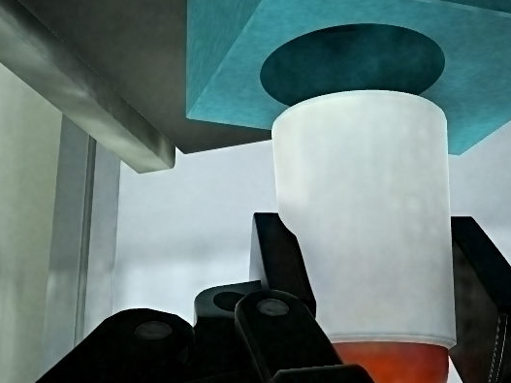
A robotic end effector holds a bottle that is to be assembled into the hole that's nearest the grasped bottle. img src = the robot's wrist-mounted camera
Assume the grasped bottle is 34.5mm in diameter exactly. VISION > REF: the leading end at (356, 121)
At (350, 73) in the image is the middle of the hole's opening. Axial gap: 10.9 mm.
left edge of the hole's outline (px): (260, 81)
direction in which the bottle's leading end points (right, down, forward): [0.02, -0.94, 0.33]
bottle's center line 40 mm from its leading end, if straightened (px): (372, 316)
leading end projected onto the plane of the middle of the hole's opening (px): (353, 74)

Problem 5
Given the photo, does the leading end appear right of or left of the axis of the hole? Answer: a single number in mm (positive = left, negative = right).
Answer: 0

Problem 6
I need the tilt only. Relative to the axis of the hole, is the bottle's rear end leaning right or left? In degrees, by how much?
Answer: left, 1.1°

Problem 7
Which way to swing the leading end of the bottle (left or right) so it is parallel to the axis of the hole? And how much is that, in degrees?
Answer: left, 1.1°

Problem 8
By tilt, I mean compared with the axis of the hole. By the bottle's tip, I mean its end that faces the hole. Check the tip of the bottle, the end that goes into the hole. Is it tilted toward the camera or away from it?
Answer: Toward the camera
